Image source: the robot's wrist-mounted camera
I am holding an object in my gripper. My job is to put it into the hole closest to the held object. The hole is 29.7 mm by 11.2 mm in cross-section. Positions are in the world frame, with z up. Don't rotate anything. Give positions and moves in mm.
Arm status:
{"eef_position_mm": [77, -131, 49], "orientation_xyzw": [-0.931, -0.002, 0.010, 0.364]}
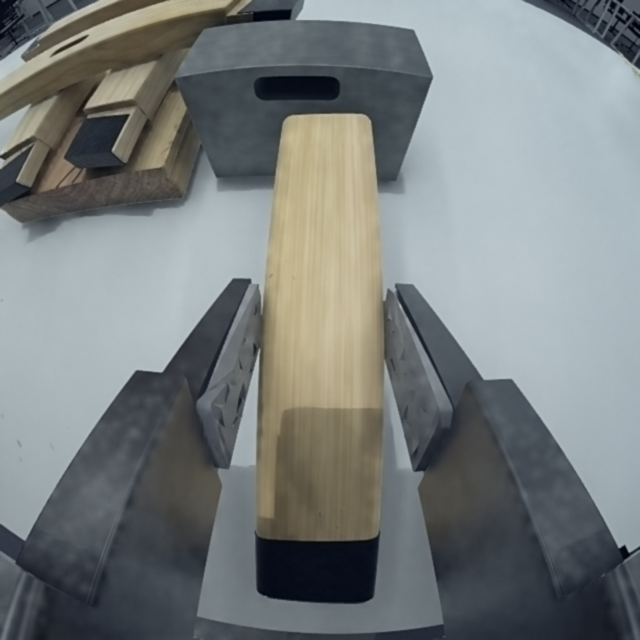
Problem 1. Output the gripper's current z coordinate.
49 mm
